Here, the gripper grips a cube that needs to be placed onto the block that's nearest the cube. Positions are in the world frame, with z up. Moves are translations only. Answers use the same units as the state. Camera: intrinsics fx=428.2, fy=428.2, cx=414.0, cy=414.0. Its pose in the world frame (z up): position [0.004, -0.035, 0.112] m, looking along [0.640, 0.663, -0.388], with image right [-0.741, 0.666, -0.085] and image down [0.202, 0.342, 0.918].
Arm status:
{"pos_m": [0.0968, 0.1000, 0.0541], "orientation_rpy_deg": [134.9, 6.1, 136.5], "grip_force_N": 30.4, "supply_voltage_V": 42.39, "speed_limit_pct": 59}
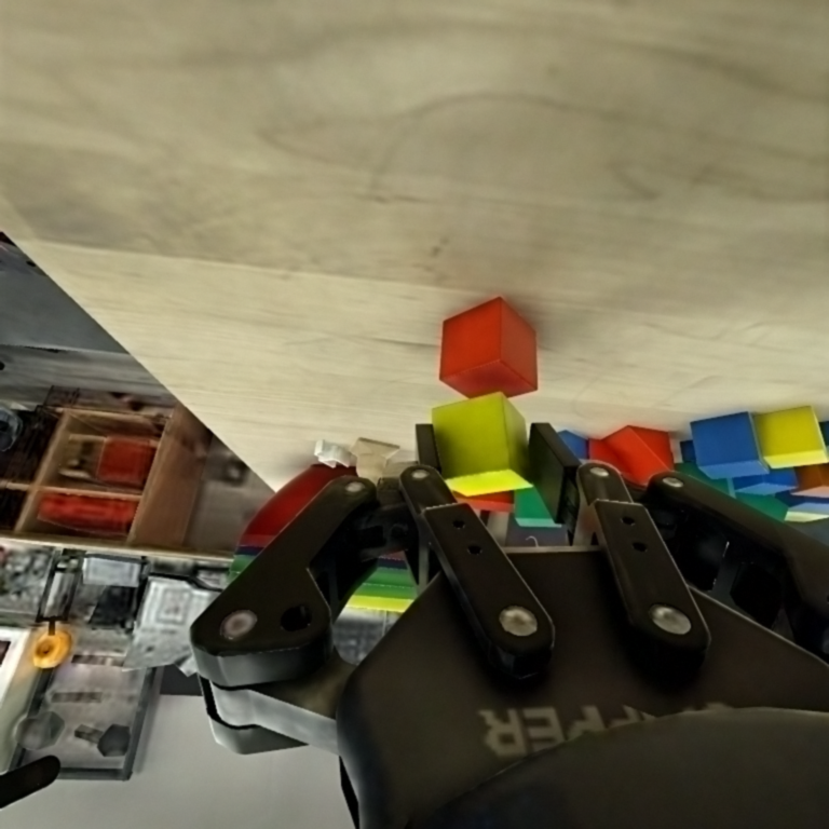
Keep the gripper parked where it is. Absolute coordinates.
[0.0968, 0.1000, 0.0541]
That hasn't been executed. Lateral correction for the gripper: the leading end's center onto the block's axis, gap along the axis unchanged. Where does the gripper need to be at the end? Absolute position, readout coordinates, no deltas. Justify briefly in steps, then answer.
Now at [0.0968, 0.1000, 0.0541]
Move by [-0.0030, 0.0017, 0.0000]
x: 0.0968 - 0.0030 = 0.0938
y: 0.1000 + 0.0017 = 0.1017
z: 0.0541 + 0.0000 = 0.0541
So: [0.0938, 0.1017, 0.0541]
